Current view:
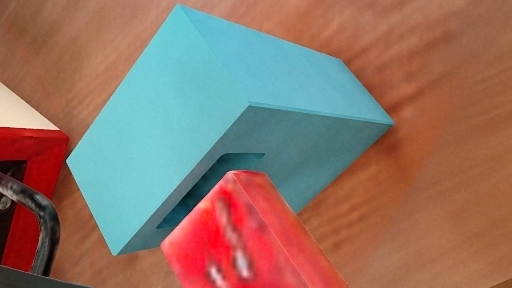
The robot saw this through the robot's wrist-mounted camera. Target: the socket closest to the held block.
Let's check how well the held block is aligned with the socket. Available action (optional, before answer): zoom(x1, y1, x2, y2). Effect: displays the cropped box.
zoom(90, 48, 330, 288)
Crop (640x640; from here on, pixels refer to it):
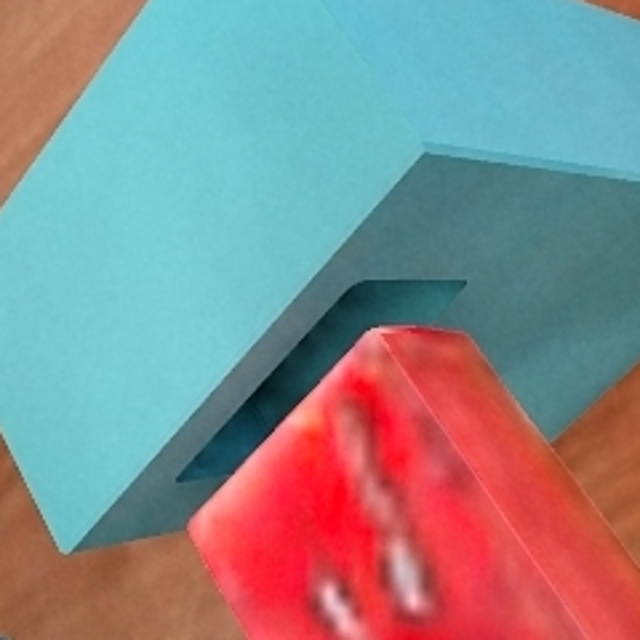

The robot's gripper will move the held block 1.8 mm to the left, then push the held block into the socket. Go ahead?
Not yet. That move goes the wrong way. Swing the held block's rear end 2° away from the viewer, pivoting on its leading end. Twist it 5° anticlockwise, as seen from its rear end. Move the held block 1.8 mm to the right. Then guide it straight in.

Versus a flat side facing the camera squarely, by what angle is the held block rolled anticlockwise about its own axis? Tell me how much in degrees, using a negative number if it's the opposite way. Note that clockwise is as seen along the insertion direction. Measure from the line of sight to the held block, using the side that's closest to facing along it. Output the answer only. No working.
31
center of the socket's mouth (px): [321, 381]
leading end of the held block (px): [324, 423]
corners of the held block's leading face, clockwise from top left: [369, 317], [468, 326], [288, 512], [176, 524]
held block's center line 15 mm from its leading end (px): [413, 559]
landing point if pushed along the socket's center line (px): [304, 390]
